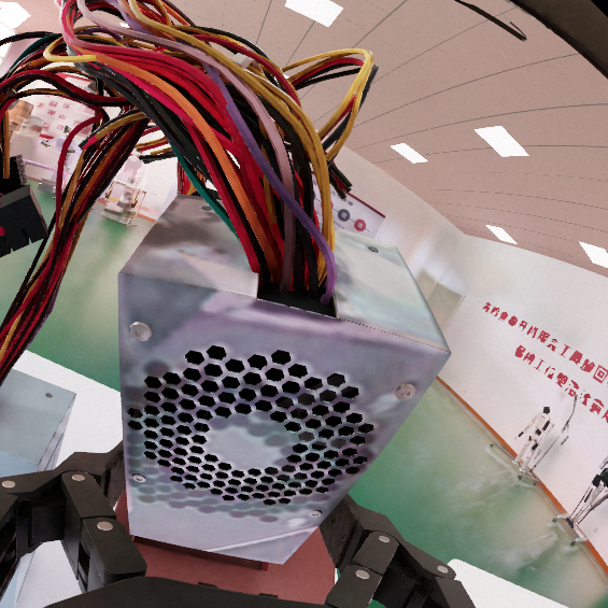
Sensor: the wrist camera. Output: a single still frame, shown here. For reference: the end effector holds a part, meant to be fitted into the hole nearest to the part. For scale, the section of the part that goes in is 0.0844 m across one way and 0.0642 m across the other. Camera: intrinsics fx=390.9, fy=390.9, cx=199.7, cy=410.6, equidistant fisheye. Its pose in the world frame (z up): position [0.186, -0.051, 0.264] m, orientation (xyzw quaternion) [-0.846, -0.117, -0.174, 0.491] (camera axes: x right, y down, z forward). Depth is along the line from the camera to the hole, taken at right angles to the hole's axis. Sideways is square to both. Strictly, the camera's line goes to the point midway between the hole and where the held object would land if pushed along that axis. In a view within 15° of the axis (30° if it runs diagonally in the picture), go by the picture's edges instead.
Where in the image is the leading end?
(215, 499)
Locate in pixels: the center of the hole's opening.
(210, 509)
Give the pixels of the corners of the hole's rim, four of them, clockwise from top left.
(156, 450), (278, 479), (268, 571), (130, 541)
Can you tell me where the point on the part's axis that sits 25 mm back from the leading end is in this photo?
(223, 477)
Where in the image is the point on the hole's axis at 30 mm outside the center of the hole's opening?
(219, 491)
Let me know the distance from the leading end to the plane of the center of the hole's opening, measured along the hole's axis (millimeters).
26.7
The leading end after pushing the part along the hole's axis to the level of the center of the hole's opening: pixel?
(207, 515)
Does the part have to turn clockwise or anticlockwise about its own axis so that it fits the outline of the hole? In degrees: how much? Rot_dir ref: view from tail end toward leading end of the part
0°
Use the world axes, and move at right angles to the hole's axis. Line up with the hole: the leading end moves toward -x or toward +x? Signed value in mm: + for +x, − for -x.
0.5
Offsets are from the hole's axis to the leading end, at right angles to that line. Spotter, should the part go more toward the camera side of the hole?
No
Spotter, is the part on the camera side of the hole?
Yes
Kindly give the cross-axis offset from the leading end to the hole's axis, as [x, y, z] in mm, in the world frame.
[0.5, 3.9, 2.0]
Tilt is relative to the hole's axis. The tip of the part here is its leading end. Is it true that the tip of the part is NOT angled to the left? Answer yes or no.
yes
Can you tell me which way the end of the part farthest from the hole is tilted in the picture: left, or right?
Left
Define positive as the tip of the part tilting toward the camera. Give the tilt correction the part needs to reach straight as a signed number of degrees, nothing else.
-4
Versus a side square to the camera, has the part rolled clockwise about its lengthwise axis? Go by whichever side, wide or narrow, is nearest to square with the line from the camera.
no
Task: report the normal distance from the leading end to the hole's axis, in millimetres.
4.4
